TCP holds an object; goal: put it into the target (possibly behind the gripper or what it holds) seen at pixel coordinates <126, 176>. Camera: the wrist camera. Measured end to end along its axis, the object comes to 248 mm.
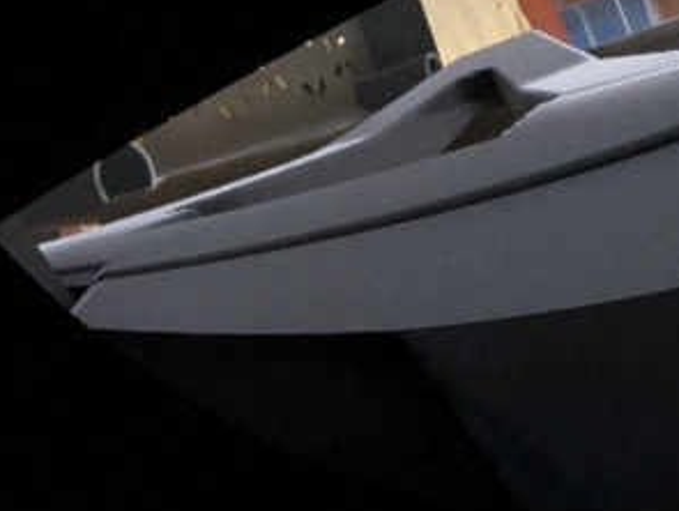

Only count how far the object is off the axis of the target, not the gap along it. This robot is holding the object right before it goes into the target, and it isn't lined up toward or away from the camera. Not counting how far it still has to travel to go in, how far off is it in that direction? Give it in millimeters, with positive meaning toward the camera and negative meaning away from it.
+5 mm
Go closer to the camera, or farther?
Farther.
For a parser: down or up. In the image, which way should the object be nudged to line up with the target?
up
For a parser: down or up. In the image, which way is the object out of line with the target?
down
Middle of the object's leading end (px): (123, 227)
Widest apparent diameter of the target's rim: 65 px
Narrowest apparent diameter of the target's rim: 48 px
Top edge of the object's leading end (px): (115, 195)
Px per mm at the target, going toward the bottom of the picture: 4.7
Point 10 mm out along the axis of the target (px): (158, 167)
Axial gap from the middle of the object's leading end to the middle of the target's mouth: 1 mm
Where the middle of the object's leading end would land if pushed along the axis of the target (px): (119, 228)
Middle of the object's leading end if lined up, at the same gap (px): (130, 175)
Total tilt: 1 degree
